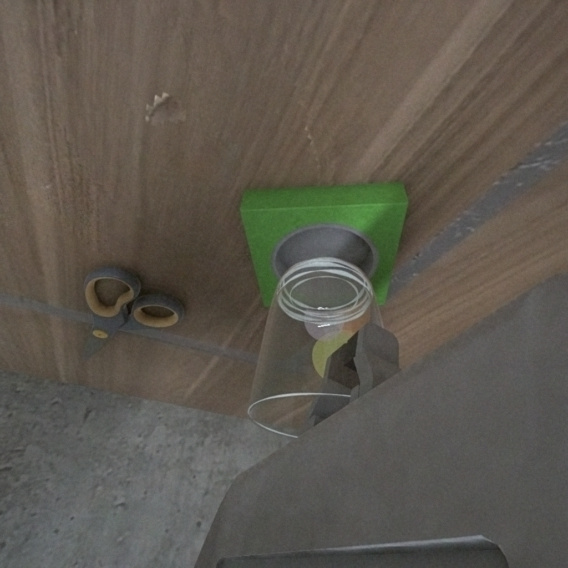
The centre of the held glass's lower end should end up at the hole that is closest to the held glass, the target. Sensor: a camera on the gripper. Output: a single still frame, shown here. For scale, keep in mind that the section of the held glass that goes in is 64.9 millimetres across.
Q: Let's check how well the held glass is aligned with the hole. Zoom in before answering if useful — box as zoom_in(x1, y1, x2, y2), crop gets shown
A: zoom_in(160, 180, 460, 480)
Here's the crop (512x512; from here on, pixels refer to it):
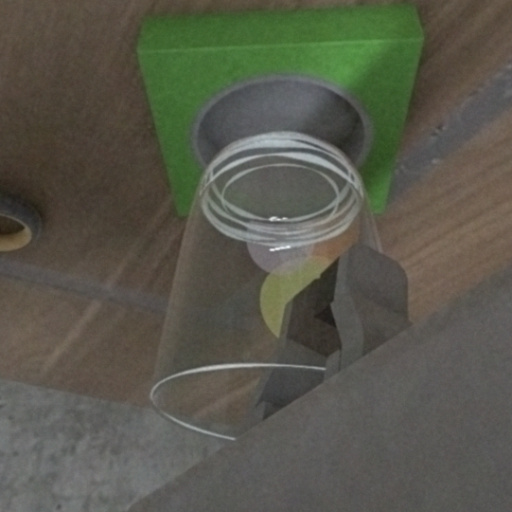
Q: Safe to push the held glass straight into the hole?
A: Not yet. Shift the held glass 8.7 mm nearer to the camera. Then push it straight in.
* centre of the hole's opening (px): (279, 143)
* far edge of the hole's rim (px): (281, 194)
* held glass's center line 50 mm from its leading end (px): (279, 291)
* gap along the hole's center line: 10.1 mm
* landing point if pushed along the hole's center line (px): (279, 158)
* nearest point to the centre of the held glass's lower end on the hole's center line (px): (280, 162)
